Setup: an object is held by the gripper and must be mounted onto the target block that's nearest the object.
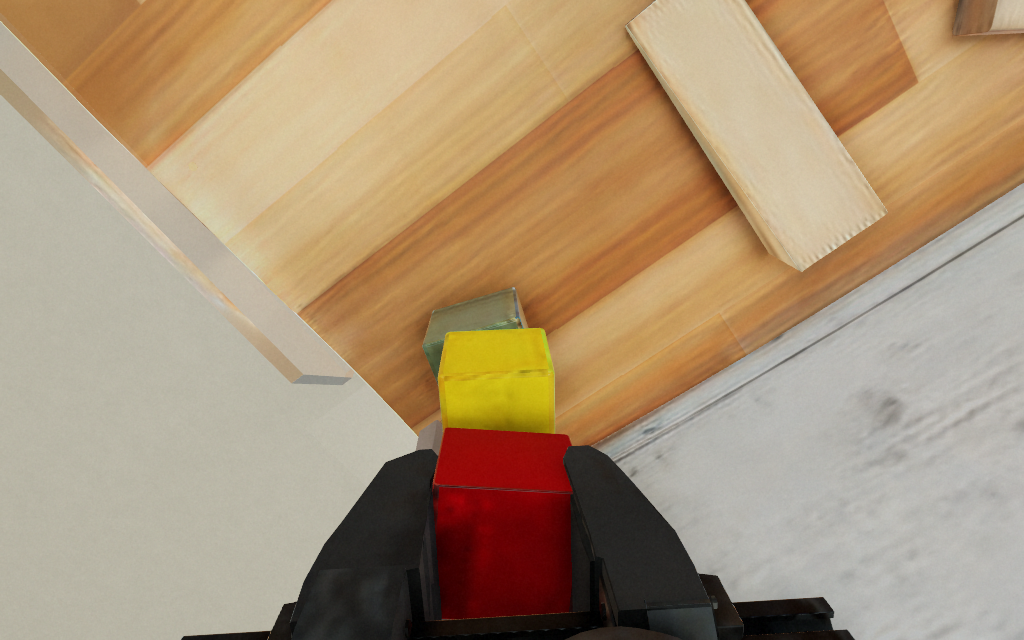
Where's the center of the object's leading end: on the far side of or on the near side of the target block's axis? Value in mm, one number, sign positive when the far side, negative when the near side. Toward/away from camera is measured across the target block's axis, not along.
9.2
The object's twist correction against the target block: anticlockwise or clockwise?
The twist correction is anticlockwise.
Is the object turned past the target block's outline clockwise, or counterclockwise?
clockwise
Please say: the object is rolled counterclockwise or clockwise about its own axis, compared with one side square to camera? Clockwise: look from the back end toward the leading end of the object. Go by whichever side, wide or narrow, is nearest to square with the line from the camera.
clockwise
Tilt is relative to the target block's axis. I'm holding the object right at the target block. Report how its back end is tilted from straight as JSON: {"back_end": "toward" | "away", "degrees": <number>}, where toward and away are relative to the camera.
{"back_end": "toward", "degrees": 10.9}
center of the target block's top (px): (498, 425)
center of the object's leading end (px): (502, 485)
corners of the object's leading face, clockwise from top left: (443, 426), (569, 434), (558, 541), (437, 535)
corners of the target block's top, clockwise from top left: (436, 376), (555, 371), (556, 470), (445, 475)
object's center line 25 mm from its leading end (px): (504, 545)
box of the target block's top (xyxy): [436, 371, 556, 475]
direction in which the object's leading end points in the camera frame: [-0.03, -0.19, 0.98]
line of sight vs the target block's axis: 32.2°
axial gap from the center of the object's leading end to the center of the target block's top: 11.9 mm
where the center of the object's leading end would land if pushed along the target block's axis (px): (501, 455)
